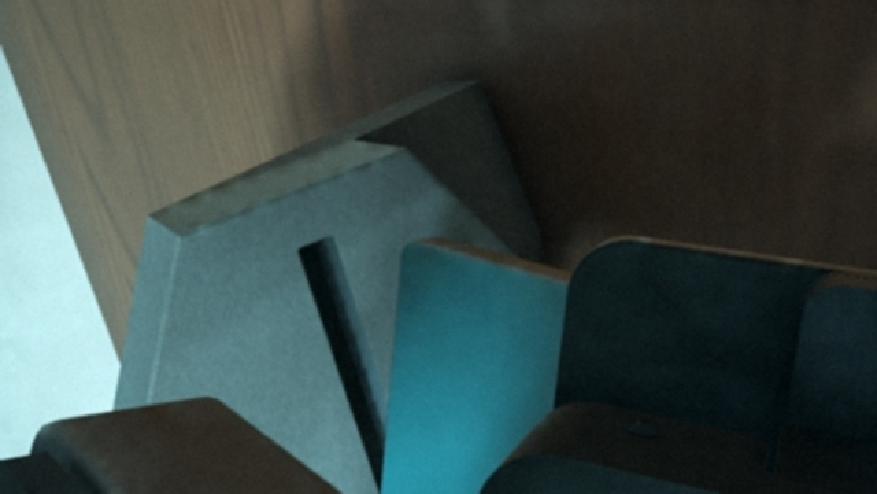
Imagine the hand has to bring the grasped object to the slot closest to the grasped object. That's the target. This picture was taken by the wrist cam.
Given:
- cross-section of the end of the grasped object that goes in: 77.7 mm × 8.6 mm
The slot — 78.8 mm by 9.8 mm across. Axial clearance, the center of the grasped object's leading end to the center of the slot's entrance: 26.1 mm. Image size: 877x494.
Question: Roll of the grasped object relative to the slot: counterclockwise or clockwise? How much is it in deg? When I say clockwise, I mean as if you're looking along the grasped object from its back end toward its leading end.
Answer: 21 degrees clockwise
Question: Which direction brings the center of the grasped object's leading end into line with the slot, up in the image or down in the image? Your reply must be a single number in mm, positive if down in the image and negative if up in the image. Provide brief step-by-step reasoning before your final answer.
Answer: Leading end at [400, 397], slot at [361, 382]
Gap along the axis ≈ 26.1 mm
Pushed straight in, it lands at [358, 368]
Its miss has a component of 14.2 px up in the image
Scale that way ≈ 3.74 px/mm
Offset = 14.2 / 3.74 = 3.8 mm
Answer: +3.8
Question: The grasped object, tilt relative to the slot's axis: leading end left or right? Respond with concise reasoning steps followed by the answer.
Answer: Leading end at [400, 397]
30 mm back along its center line: [494, 439]
If it were straight, that would be at [460, 439]
The difference has a component of 38.6 px right
At about 4.26 px/mm, that's 38.6 / 4.26 = 9.1 mm
Its back end leans asin(9.1 / 30) = 18° that way, so its leading end points left
Answer: Left
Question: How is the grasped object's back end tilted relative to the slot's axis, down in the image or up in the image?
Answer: Down
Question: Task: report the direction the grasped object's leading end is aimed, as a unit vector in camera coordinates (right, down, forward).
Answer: [-0.69, -0.19, 0.69]
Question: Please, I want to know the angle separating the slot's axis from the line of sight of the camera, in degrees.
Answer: 28
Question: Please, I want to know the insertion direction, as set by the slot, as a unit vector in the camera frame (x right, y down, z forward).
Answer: [-0.45, -0.15, 0.88]
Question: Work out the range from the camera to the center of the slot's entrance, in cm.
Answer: 25.4 cm
